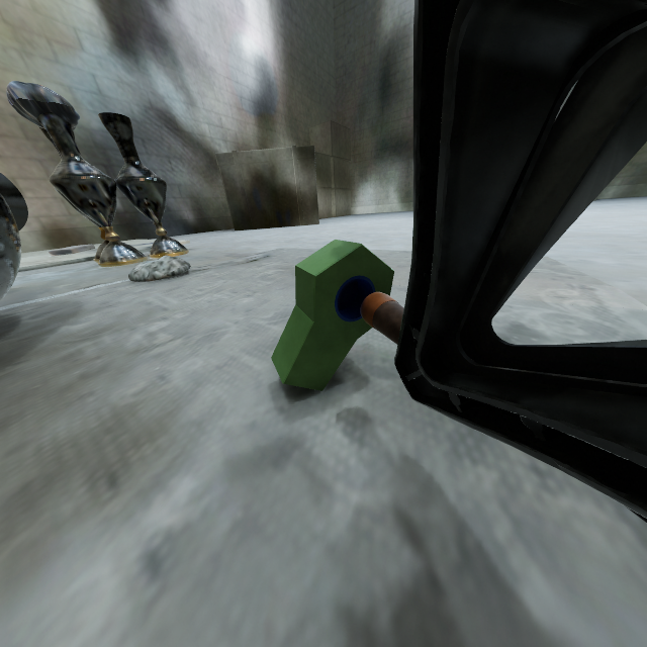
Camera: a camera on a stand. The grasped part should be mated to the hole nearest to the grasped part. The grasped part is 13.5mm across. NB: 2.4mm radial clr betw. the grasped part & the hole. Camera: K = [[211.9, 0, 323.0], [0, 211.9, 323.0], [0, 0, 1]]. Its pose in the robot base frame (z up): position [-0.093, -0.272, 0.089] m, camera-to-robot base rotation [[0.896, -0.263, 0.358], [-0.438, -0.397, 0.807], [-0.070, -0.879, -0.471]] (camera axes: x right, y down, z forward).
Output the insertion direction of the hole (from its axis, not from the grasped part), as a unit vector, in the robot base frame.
[0.00, 1.00, 0.00]
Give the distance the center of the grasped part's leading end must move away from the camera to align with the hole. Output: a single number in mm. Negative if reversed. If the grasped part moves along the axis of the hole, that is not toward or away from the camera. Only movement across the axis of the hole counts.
-2
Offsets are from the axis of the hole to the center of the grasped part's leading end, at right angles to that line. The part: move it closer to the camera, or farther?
Closer
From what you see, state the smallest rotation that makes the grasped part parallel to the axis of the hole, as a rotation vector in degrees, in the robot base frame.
[-3, 0, 6]
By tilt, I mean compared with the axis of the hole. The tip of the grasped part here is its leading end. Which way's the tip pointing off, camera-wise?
Away from the camera.
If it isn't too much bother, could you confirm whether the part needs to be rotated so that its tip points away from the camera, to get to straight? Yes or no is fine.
No
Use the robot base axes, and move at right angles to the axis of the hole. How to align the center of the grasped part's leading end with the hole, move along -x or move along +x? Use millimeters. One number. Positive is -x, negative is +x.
+3
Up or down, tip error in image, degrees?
Up 6°
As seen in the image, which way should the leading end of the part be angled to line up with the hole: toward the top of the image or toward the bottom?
bottom
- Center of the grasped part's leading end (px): (371, 305)
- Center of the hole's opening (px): (355, 299)
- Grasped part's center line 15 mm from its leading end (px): (394, 322)
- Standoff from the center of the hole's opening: 8 mm
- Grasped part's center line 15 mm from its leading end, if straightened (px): (398, 319)
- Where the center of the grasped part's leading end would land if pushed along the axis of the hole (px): (360, 299)
